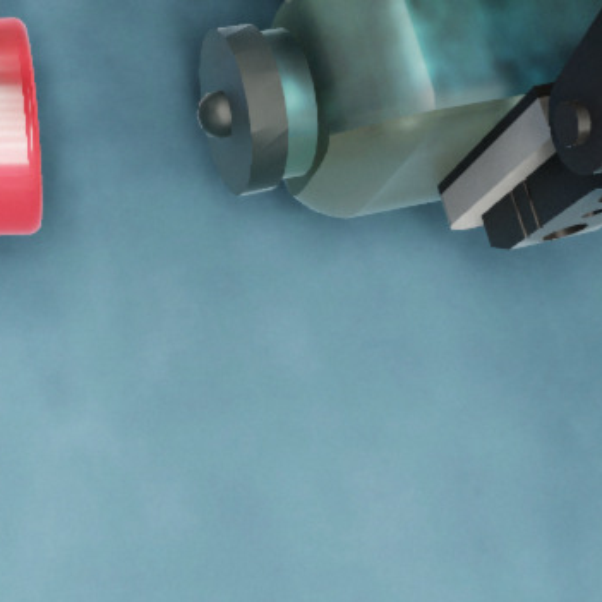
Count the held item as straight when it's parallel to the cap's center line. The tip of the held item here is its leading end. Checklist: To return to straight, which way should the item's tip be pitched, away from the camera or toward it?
The tip should be pitched 2° away from the camera.

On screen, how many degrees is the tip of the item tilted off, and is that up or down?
6°, down

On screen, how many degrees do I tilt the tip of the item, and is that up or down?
6°, up
